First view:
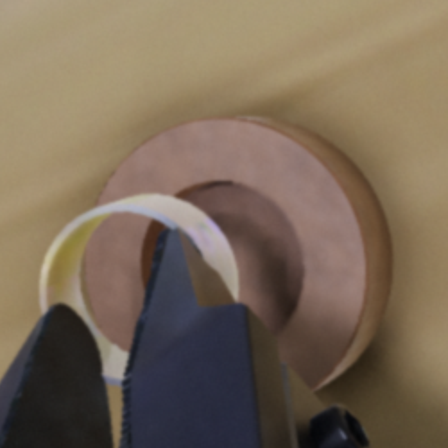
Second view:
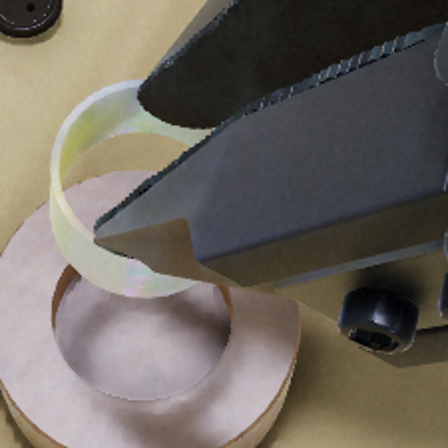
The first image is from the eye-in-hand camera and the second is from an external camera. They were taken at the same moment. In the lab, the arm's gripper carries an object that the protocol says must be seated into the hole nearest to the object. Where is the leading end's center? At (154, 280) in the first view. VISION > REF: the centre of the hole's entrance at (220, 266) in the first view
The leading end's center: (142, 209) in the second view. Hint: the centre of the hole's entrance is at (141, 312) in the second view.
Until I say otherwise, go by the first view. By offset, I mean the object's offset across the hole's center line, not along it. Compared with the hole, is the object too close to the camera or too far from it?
Too close

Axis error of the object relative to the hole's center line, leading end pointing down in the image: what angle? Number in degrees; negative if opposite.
-4

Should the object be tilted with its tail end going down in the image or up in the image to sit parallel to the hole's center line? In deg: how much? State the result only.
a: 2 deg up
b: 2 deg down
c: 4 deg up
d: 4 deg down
c
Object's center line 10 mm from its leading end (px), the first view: (127, 294)
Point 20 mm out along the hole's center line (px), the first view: (168, 280)
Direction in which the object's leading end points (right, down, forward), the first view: [0.32, 0.00, 0.95]
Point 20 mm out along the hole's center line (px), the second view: (138, 254)
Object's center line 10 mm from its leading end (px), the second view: (149, 171)
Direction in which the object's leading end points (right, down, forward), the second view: [0.01, 0.38, 0.93]
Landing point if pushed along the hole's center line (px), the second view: (146, 299)
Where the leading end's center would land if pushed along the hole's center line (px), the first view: (232, 260)
